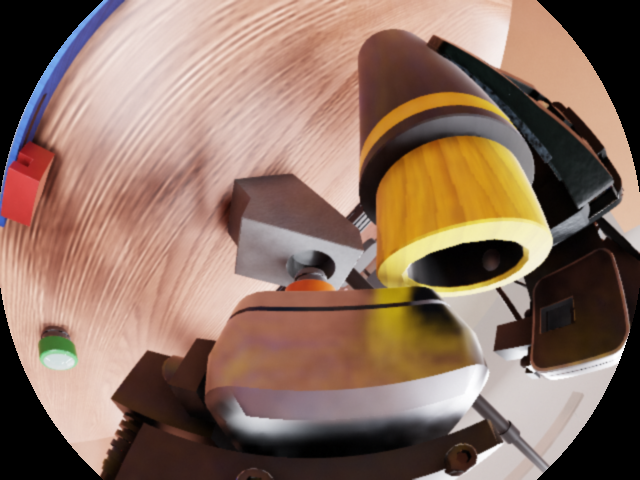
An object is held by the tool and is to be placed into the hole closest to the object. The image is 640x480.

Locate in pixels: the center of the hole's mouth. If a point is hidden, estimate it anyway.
[310, 268]
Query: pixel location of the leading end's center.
[310, 274]
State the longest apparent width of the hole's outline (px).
49
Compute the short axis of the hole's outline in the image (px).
34
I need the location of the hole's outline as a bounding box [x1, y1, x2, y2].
[286, 250, 335, 283]
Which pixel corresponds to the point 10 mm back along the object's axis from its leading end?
[310, 287]
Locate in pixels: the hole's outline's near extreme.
[311, 250]
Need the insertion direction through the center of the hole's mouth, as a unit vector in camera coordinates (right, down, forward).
[0.00, -0.64, 0.77]
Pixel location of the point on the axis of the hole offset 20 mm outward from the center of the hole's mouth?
[310, 291]
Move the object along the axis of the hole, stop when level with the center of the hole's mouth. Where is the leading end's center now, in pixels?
[311, 268]
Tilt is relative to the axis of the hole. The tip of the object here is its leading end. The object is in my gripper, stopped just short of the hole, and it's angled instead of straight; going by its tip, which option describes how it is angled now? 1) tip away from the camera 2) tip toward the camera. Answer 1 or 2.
2
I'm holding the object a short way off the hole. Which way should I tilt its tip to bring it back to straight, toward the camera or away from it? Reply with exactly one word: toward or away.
away
